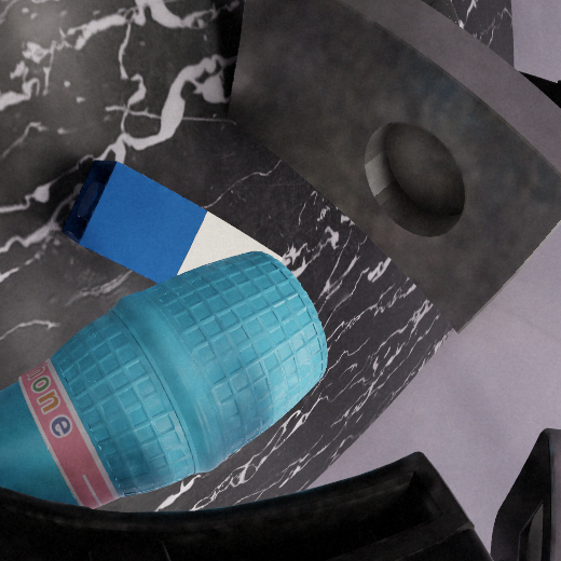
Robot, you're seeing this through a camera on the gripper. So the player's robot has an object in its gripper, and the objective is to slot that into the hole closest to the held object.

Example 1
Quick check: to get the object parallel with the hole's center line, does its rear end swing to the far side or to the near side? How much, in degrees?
Near side, 11.3 degrees
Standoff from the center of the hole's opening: 93 mm
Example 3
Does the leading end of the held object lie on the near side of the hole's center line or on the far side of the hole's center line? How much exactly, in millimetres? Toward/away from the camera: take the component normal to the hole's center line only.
Near side, 14 mm
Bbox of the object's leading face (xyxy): [251, 249, 332, 374]
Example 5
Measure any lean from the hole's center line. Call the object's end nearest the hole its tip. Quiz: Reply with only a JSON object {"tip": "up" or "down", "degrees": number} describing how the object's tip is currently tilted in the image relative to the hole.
{"tip": "down", "degrees": 7.3}
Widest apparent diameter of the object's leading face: 139 px
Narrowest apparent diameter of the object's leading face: 53 px
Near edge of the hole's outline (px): (446, 147)
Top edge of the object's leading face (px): (255, 253)
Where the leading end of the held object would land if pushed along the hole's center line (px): (444, 172)
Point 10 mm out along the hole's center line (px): (401, 191)
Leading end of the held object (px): (290, 312)
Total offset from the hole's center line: 15 mm
